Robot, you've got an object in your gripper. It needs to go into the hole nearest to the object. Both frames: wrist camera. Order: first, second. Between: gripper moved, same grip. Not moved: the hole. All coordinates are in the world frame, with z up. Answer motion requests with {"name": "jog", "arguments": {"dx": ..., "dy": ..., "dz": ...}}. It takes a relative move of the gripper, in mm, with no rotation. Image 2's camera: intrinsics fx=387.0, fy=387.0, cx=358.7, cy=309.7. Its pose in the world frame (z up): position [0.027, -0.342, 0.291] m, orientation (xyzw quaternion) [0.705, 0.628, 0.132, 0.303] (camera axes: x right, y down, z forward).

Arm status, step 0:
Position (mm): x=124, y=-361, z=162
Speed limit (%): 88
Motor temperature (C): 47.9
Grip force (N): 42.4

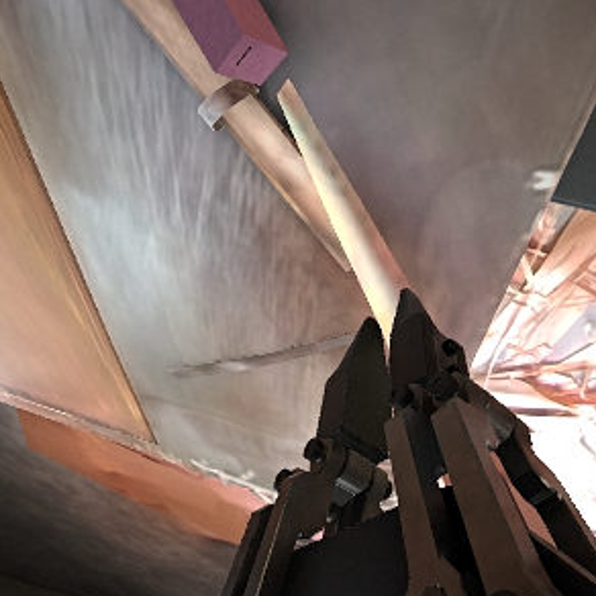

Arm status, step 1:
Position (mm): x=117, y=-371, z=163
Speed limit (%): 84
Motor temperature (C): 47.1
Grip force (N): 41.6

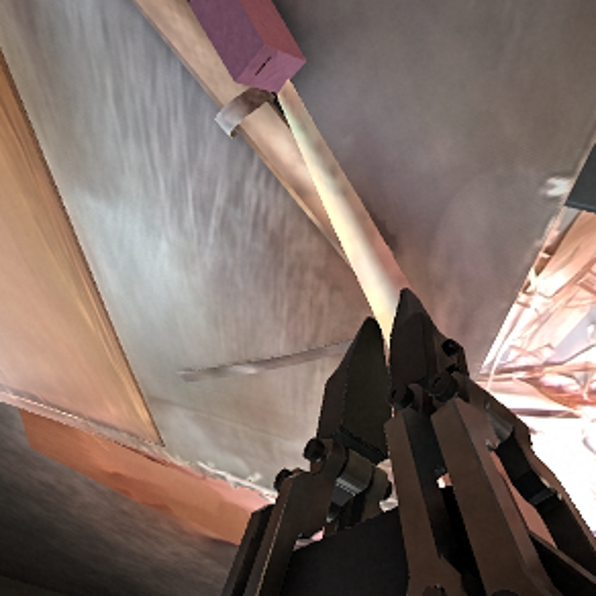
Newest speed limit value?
84%
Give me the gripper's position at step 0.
x=124, y=-361, z=162
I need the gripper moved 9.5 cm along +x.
{"name": "jog", "arguments": {"dx": 95, "dy": 0, "dz": 0}}
